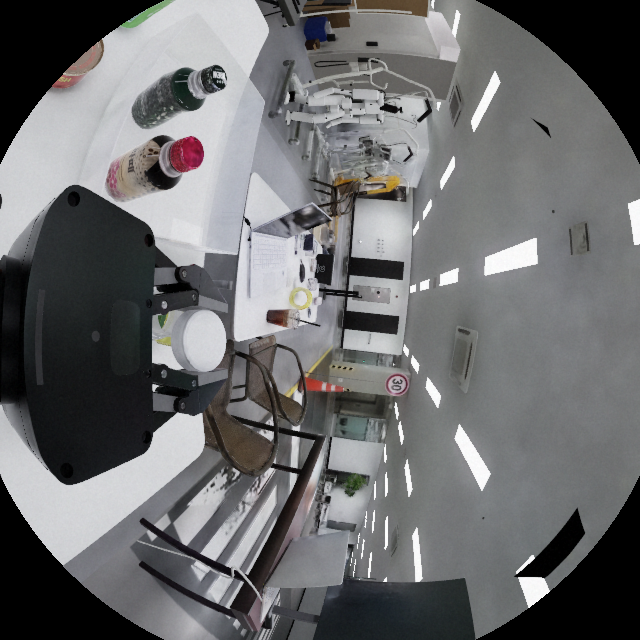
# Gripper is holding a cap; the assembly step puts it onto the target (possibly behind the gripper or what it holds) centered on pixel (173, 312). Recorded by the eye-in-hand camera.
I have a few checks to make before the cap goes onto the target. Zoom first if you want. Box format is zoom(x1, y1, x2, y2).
zoom(100, 250, 250, 400)
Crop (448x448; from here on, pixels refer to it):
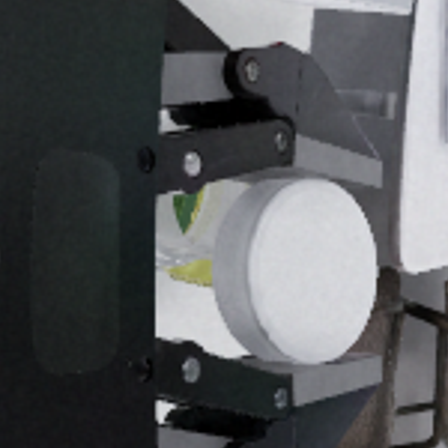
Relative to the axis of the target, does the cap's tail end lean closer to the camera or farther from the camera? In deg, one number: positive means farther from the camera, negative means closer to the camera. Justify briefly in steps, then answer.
Leading end at (282, 270)
10 mm back along its center line: (313, 270)
If it were straight, that would be at (317, 277)
The difference has a component of 4.3 px closer to the camera
At about 2.82 px/mm, that's 4.3 / 2.82 = 1.5 mm
Its tail end leans asin(1.5 / 10) = 9° that way, so its leading end points farther from the camera
Answer: -9
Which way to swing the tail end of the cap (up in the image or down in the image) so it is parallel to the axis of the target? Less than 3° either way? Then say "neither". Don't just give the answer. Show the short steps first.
Leading end at (282, 270)
10 mm back along its center line: (313, 270)
If it were straight, that would be at (317, 277)
The difference has a component of 5.9 px up in the image
At about 4.83 px/mm, that's 5.9 / 4.83 = 1.2 mm
Its tail end leans asin(1.2 / 10) = 7° that way, so its leading end points down in the image
Answer: down
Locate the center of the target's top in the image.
(220, 187)
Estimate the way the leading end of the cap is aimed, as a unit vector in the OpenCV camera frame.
[-0.95, 0.04, 0.32]
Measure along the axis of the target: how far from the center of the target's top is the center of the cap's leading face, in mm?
25.6 mm
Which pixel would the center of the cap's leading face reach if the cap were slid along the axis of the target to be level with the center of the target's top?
(203, 254)
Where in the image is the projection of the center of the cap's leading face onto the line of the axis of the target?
(300, 197)
